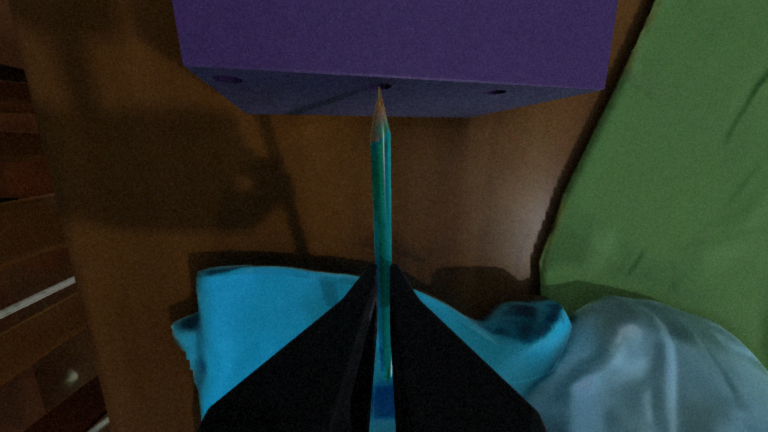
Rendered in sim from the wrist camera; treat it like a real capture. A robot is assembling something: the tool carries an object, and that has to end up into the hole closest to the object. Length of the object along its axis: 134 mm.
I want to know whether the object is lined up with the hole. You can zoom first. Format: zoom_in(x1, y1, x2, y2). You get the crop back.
zoom_in(280, 60, 430, 210)
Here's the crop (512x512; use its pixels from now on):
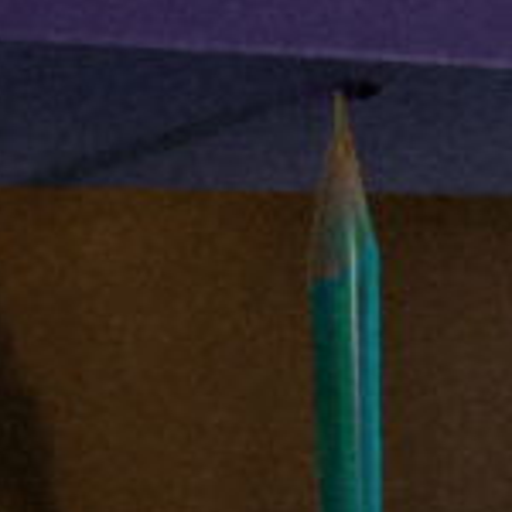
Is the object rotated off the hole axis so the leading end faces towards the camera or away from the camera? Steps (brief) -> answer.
If it were straight, the object would be seen about 78° from end-on
It's seen about 92° from end-on
Its back end leans 92 - 78 = 14° away from the camera, so its leading end points towards the camera
Answer: Towards
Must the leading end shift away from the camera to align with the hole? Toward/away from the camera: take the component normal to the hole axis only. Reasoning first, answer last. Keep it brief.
Leading end at (338, 90), hole at (342, 91)
Gap along the axis ≈ 0.9 mm
Pushed straight in, it lands at (338, 79)
Its miss has a component of 12.5 px towards the camera
Scale that way ≈ 2.67 px/mm
Offset = 12.5 / 2.67 = 4.7 mm
Answer: Yes
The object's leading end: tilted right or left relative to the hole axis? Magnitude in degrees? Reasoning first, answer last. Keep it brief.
Leading end at (338, 90)
30 mm back along its center line: (346, 420)
If it were straight, that would be at (346, 439)
The difference has a component of 0.7 px right
At about 10.36 px/mm, that's 0.7 / 10.36 = 0.1 mm
Its back end leans asin(0.1 / 30) = 0° that way
Answer: 0 degrees
